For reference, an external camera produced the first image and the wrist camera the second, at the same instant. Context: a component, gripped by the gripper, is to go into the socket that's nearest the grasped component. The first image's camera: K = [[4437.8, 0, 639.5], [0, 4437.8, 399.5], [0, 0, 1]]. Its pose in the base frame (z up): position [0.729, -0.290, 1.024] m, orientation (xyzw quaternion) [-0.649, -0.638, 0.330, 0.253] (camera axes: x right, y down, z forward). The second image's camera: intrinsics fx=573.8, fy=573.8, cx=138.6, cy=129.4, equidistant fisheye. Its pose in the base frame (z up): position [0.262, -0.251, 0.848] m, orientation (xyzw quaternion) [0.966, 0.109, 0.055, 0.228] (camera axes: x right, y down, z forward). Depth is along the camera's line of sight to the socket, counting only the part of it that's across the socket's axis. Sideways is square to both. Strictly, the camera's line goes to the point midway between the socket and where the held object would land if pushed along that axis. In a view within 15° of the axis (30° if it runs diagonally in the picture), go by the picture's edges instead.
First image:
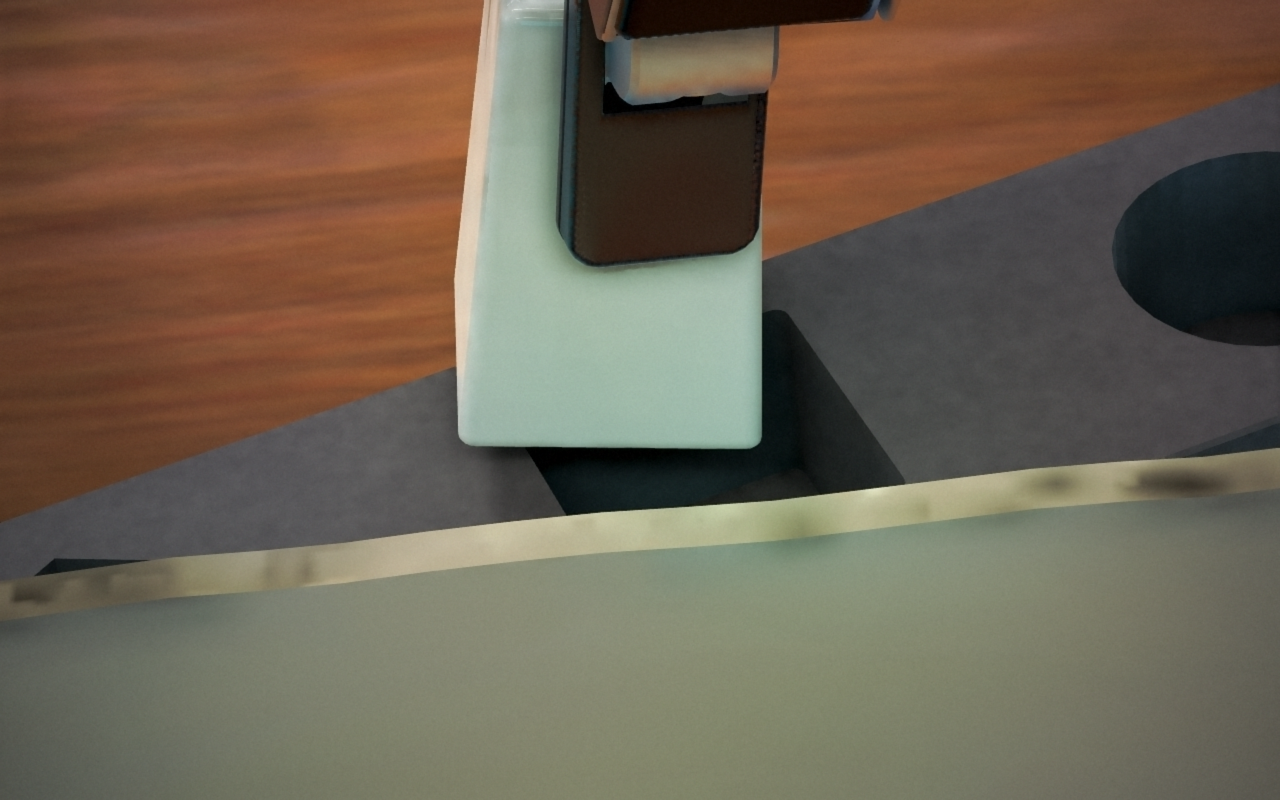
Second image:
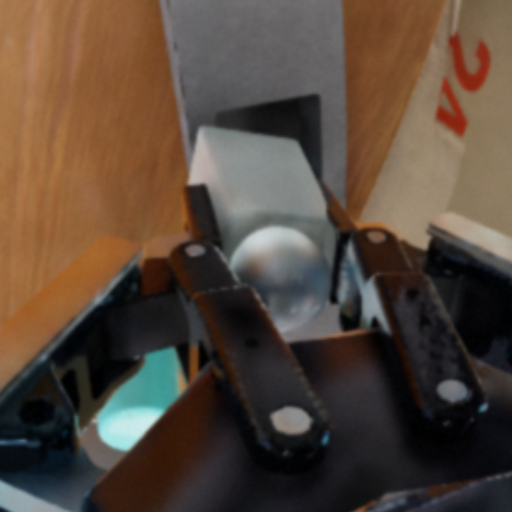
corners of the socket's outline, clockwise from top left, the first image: [498, 404], [782, 306], [910, 487], [614, 594]
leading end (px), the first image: [604, 365]
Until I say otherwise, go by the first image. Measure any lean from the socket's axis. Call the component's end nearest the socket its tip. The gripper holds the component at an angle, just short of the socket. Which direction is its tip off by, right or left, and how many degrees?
Left, 9 degrees
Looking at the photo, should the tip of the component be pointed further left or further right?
It should be pointed further right.
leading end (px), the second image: [239, 179]
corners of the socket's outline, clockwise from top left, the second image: [214, 112], [319, 92], [322, 183], [226, 202]
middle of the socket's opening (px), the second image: [272, 149]
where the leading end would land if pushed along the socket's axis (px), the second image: [236, 172]
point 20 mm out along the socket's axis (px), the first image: [684, 316]
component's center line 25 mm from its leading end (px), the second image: [251, 209]
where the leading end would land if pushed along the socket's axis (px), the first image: [608, 395]
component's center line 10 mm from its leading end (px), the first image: [607, 295]
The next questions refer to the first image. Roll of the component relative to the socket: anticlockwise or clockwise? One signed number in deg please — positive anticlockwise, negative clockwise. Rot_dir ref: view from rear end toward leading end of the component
-19
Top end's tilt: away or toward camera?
away
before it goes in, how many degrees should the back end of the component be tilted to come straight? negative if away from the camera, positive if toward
+5°
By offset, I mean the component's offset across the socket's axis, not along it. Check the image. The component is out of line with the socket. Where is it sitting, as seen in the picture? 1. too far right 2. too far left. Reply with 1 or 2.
2
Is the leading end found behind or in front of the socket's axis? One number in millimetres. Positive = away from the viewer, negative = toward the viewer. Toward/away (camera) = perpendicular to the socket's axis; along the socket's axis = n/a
11.2
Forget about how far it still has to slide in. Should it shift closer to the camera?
Yes
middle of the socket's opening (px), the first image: [701, 445]
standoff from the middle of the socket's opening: 4.8 mm
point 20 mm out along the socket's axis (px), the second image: [287, 179]
